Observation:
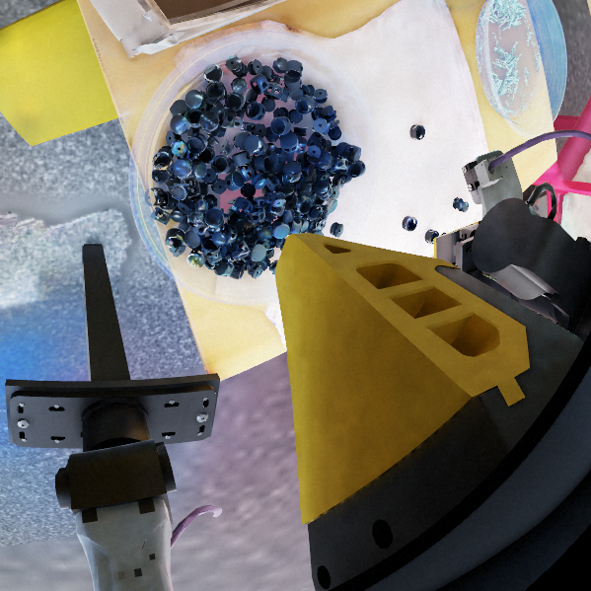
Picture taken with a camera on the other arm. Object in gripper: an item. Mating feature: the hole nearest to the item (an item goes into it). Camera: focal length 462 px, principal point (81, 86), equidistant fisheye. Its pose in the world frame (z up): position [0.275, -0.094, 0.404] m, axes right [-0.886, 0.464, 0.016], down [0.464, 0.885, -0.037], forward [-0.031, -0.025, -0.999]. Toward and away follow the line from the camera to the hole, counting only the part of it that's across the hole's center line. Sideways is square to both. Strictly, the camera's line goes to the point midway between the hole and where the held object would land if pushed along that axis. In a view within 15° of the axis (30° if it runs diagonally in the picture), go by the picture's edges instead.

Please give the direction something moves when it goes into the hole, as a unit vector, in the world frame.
[0.00, 0.00, -1.00]
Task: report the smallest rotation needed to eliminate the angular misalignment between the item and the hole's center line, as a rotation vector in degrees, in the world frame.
[-3, -7, 0]
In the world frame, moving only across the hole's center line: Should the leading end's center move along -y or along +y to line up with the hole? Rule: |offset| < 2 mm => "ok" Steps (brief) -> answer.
Move toward the bottom of the picture ≈ 2.7 mm, along [0.75, 0.66, 0.00]
Move to the far side ≈ 1.9 mm, along [-0.66, 0.75, 0.00]
y: 2.7 × 0.66 + 1.9 × 0.75 = 3.2 mm
So: +y
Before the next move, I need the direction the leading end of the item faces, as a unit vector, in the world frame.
[-0.12, 0.04, -0.99]
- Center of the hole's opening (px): (434, 237)
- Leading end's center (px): (443, 238)
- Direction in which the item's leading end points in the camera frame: [0.11, 0.02, 0.99]
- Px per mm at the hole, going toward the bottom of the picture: 0.9
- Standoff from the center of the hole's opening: 15.3 mm
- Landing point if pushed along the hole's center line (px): (434, 235)
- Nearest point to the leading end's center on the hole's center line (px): (443, 240)
